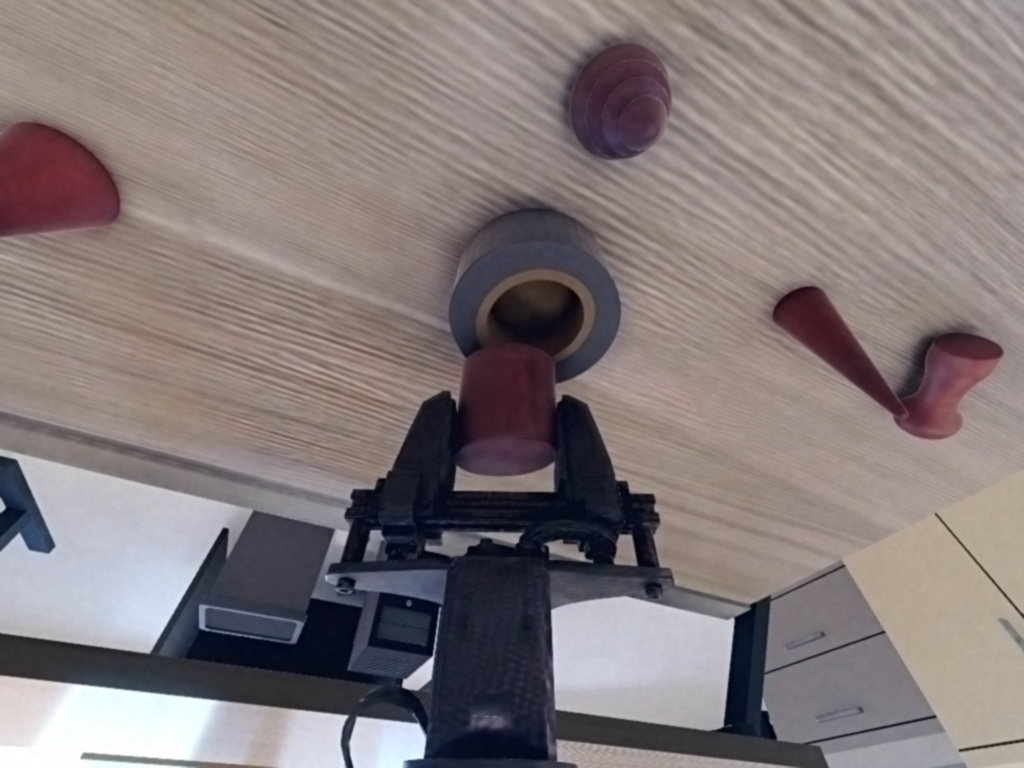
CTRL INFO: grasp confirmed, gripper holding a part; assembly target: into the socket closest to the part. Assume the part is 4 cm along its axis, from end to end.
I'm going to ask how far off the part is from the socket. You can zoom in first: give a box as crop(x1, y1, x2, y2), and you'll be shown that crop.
crop(350, 220, 640, 510)
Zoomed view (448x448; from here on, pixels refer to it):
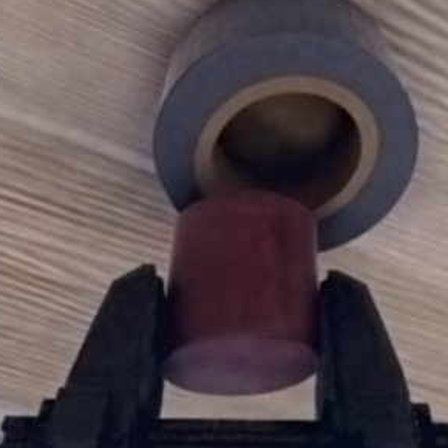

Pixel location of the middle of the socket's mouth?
(284, 159)

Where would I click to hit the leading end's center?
(243, 231)

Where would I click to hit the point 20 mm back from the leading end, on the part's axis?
(241, 296)

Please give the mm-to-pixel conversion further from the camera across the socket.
3.2

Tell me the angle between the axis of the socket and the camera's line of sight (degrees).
33°

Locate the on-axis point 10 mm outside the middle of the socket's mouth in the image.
(286, 181)

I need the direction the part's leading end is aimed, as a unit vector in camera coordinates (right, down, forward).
[0.02, -0.85, 0.53]

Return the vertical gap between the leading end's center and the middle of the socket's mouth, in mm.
8 mm

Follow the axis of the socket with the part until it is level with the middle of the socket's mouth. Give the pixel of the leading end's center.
(243, 213)

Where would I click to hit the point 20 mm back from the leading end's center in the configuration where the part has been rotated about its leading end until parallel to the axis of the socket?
(241, 281)

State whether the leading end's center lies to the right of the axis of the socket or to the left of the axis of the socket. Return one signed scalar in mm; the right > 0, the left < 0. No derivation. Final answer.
-11

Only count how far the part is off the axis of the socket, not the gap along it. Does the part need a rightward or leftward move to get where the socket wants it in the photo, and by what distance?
Rightward, 11 mm

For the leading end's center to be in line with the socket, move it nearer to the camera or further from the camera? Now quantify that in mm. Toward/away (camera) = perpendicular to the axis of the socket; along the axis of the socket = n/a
nearer, 18 mm

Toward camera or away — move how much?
18 mm toward the camera.

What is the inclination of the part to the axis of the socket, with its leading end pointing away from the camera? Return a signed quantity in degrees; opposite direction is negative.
-17

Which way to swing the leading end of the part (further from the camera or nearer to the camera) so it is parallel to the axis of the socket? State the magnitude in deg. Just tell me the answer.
further, 17°
